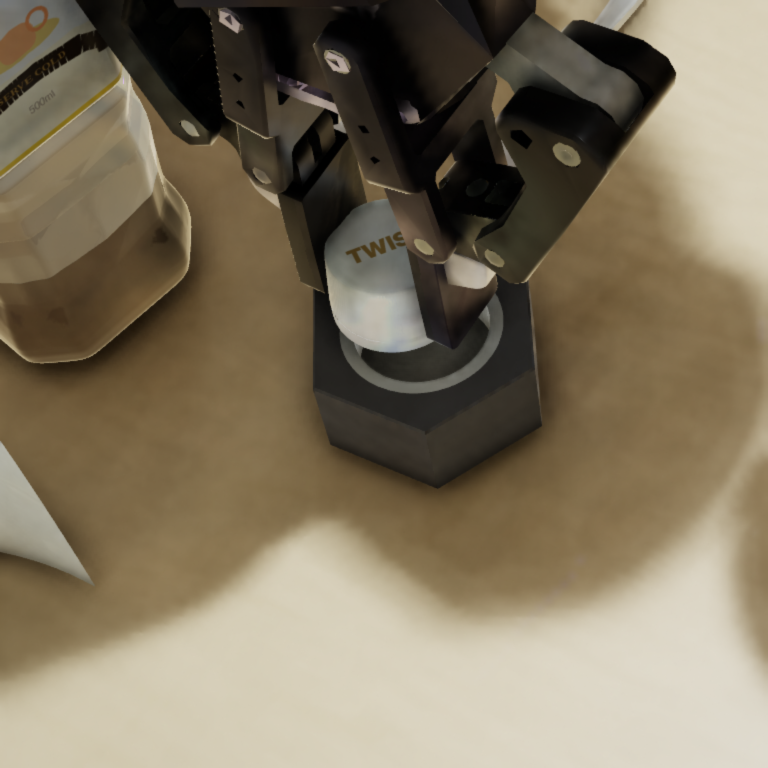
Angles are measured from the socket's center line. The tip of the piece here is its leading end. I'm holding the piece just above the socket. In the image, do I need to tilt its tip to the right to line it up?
Yes
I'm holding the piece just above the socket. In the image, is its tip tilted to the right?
No
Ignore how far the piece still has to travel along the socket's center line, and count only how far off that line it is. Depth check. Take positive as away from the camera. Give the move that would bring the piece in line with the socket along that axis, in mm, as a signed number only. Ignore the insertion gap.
-6
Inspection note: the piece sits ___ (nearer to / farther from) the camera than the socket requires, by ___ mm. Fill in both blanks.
Farther from, 6 mm
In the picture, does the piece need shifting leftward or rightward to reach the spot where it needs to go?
It needs shifting rightward.
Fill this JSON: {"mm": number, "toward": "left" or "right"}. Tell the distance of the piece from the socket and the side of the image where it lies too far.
{"mm": 4, "toward": "left"}
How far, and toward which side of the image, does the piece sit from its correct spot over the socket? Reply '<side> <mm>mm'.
left 4mm
